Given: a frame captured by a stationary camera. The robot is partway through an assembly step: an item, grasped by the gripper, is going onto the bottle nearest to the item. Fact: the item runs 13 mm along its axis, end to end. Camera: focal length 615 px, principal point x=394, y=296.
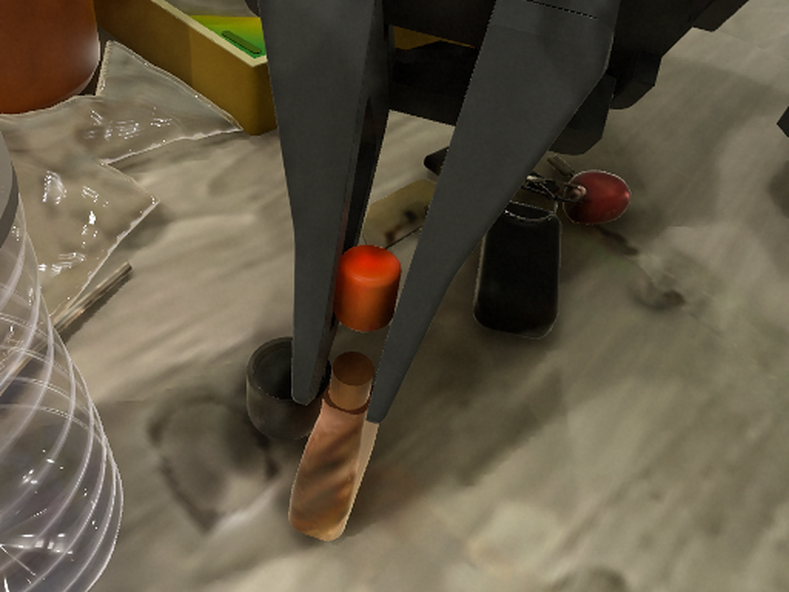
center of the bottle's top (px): x=353, y=368
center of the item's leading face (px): x=362, y=311
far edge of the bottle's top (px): x=356, y=351
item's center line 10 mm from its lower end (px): x=369, y=275
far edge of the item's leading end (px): x=366, y=291
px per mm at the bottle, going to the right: 4.6
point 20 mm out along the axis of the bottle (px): x=364, y=308
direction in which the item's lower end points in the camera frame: [-0.15, 0.72, 0.68]
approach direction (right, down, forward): [-0.16, 0.67, 0.72]
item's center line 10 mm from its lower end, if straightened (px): x=369, y=277
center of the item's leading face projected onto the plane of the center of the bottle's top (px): x=354, y=359
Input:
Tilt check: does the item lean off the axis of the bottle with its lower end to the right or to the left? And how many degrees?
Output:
0.7° right
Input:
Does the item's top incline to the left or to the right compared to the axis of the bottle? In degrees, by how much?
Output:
0.7° left
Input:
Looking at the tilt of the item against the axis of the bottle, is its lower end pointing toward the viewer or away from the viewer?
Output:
toward
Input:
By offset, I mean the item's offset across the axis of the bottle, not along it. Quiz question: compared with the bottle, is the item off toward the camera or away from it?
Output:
Away from it
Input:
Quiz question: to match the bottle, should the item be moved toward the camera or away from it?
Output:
Toward it
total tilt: 3.6°
